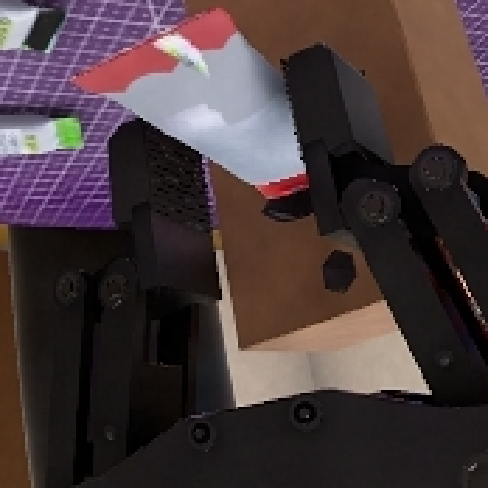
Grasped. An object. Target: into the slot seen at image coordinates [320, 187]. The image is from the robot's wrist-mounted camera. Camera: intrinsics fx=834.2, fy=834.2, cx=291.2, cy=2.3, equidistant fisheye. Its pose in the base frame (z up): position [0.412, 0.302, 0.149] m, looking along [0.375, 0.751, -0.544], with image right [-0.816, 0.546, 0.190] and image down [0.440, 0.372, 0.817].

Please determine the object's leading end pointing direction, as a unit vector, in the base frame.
[0.10, 0.99, 0.07]
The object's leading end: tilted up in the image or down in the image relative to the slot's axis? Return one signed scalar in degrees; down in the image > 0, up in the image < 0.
+10
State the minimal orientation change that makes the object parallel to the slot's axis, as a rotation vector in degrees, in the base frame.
[-4, 0, 13]
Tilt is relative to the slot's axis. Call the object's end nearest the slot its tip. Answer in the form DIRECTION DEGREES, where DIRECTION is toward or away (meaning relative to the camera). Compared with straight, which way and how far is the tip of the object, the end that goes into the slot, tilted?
away 8
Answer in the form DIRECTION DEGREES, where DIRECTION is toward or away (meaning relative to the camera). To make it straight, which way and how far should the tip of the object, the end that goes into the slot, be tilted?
toward 8
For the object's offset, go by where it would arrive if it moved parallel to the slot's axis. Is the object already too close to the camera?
Yes
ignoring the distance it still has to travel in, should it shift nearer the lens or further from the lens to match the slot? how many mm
further from the lens, 7.3 mm
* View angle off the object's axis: 32 degrees
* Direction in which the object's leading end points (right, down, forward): [0.47, 0.47, 0.75]
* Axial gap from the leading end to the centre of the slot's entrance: 7.5 mm
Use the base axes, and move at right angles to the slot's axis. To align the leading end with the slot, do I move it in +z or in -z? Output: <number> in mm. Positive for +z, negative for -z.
-2.2
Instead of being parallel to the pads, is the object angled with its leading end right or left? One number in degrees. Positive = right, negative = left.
0
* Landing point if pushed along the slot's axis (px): (349, 183)
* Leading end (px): (327, 178)
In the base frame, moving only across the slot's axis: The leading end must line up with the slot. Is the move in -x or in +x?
+x
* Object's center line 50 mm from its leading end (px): (187, 79)
